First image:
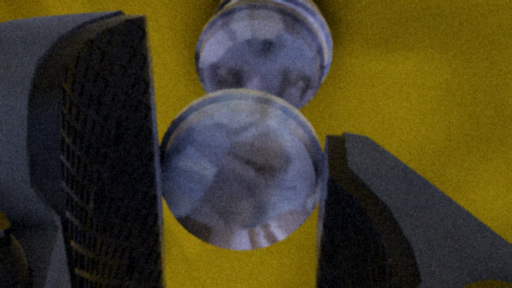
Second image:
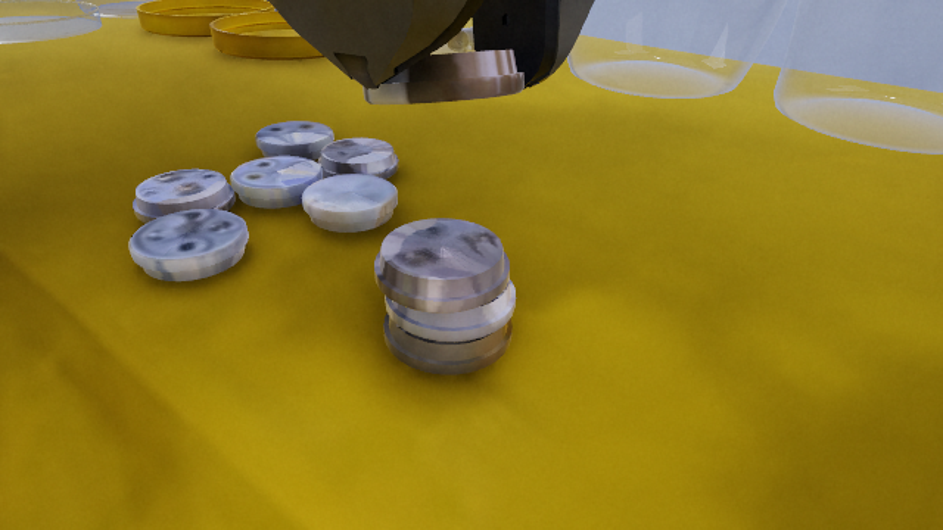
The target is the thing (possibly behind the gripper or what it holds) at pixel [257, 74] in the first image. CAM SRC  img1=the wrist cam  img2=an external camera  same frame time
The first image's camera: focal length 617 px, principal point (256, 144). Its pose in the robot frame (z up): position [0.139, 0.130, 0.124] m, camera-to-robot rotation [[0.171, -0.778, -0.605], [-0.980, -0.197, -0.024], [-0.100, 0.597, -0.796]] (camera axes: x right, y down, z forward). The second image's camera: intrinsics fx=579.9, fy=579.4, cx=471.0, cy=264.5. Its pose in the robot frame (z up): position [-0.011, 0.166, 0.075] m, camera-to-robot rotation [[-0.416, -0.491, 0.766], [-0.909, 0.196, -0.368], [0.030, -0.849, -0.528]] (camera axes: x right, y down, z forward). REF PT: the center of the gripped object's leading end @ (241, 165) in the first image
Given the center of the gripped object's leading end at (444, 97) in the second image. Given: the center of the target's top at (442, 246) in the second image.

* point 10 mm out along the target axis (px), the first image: (252, 102)
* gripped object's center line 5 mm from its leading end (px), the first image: (239, 179)
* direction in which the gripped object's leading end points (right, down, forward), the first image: [0.06, -0.40, 0.92]
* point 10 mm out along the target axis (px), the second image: (442, 198)
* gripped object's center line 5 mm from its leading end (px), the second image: (442, 64)
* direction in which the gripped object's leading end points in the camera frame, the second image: [0.07, 0.94, 0.33]
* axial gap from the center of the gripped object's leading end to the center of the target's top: 28.1 mm
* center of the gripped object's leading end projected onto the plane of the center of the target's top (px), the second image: (443, 246)
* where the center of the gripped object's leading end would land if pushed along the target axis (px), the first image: (258, 74)
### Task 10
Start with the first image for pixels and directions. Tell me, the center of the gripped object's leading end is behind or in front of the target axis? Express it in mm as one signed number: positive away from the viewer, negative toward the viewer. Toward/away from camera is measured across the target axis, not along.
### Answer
0.0
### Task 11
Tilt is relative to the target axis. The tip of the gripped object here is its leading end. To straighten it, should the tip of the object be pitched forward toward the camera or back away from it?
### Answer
The tip should be pitched forward toward the camera.
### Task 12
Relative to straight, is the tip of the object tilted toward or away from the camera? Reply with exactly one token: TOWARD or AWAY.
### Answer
AWAY
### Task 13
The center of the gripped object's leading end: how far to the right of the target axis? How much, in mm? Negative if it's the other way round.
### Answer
0.3
